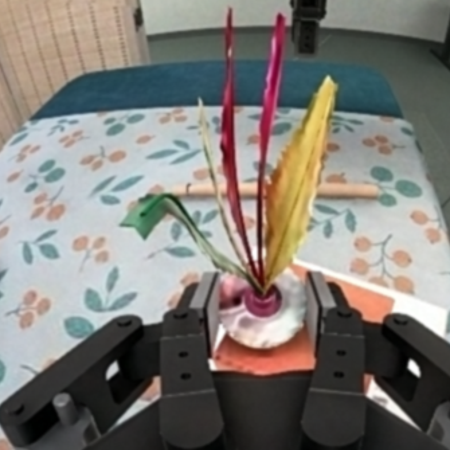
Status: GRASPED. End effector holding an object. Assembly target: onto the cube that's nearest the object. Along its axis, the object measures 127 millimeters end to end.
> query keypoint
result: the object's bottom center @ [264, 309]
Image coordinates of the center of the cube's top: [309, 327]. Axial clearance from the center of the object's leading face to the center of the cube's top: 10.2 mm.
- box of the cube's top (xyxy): [210, 253, 396, 417]
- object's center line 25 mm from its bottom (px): [264, 287]
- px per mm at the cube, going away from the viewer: 1.8
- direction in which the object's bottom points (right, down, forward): [-0.02, 0.46, 0.89]
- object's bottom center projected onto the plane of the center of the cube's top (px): [265, 319]
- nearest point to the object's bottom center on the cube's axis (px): [311, 316]
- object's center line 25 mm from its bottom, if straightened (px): [263, 277]
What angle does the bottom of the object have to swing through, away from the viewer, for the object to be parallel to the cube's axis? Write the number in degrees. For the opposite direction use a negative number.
-10
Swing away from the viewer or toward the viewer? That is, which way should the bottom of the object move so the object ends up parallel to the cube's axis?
toward
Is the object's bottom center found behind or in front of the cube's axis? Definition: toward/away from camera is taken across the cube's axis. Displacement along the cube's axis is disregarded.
behind
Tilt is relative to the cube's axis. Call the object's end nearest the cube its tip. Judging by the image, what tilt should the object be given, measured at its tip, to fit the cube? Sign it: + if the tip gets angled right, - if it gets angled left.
2°
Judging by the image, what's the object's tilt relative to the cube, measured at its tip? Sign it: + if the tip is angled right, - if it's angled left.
-2°
